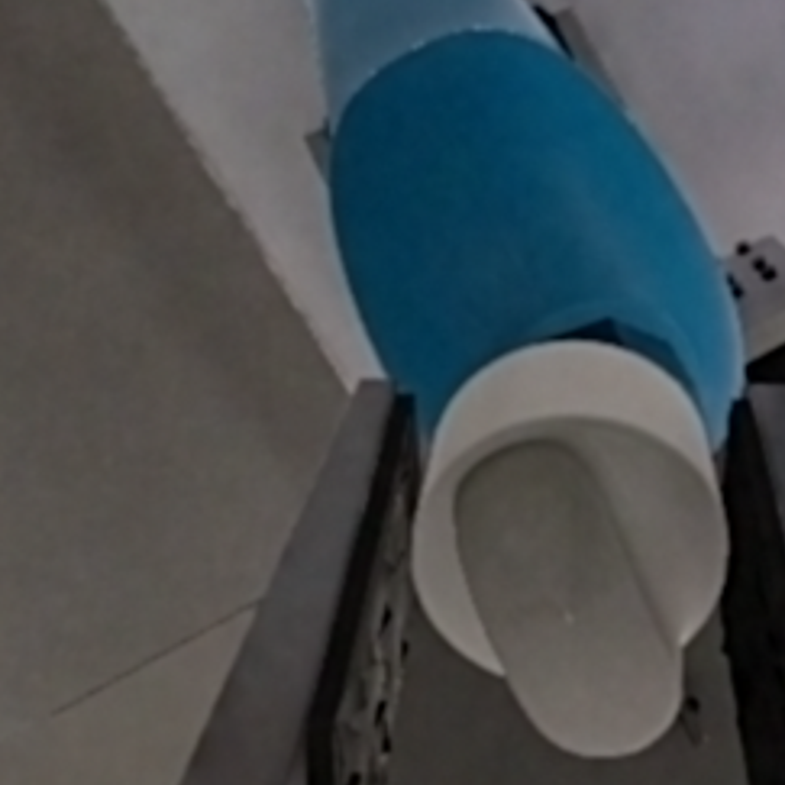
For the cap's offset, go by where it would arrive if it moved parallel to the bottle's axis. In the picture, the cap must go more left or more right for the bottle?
More right
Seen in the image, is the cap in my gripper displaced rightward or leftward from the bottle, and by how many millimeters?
Leftward, 5.8 mm
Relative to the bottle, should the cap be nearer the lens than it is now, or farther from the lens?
Farther
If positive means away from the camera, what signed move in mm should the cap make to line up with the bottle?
+13.9 mm
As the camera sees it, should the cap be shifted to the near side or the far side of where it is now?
the far side
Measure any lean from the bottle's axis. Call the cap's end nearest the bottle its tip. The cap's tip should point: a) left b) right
a
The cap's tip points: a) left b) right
b
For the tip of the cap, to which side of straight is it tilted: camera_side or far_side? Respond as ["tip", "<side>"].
["tip", "far_side"]
